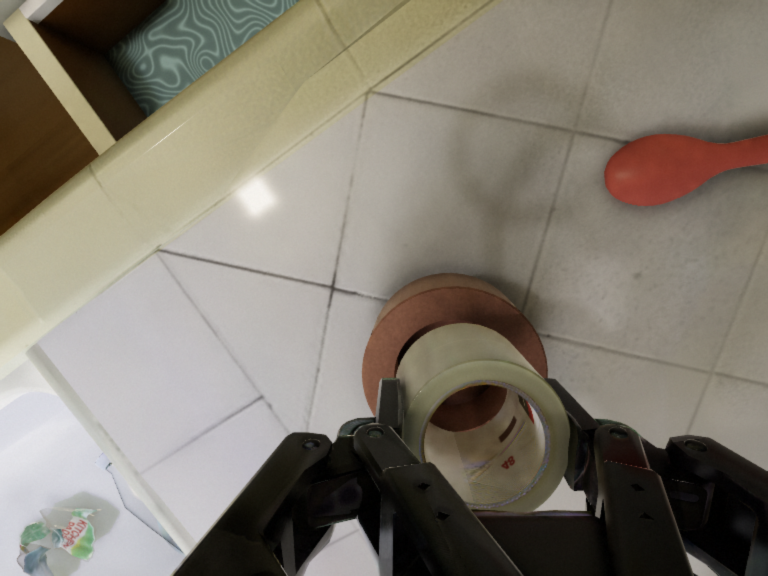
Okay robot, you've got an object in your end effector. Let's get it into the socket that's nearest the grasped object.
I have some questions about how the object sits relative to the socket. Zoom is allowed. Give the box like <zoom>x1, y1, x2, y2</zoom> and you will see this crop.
<zoom>320, 260, 600, 540</zoom>
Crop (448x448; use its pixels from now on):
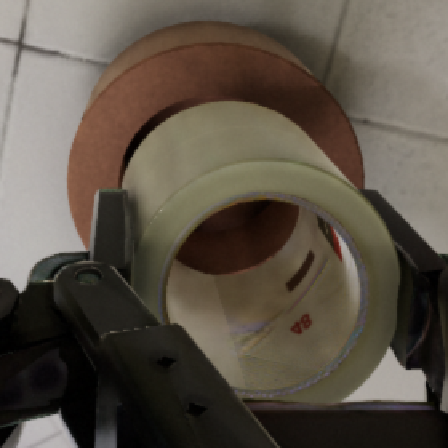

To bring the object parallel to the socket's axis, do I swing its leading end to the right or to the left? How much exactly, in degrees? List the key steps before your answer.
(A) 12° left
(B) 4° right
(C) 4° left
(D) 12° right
Leading end at (225, 204)
30 mm back along its center line: (246, 255)
If it were straight, that would be at (238, 260)
The difference has a component of 9.0 px to the right
At about 4.53 px/mm, that's 9.0 / 4.53 = 2.0 mm
Its rear end leans asin(2.0 / 30) = 4° that way, so its leading end points to the left
Final answer: B

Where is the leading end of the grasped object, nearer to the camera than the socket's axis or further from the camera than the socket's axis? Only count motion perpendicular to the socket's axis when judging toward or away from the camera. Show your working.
Leading end at (225, 204), socket at (213, 187)
Gap along the axis ≈ 24.2 mm
Pushed straight in, it lands at (218, 171)
Its miss has a component of 15.1 px nearer to the camera
Scale that way ≈ 3.14 px/mm
Offset = 15.1 / 3.14 = 4.8 mm
Final answer: Nearer
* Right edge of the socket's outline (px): (309, 170)
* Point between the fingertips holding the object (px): (232, 221)
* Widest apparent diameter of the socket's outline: 190 px
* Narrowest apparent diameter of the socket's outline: 178 px
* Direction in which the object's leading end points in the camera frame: [0.02, -0.14, 0.99]
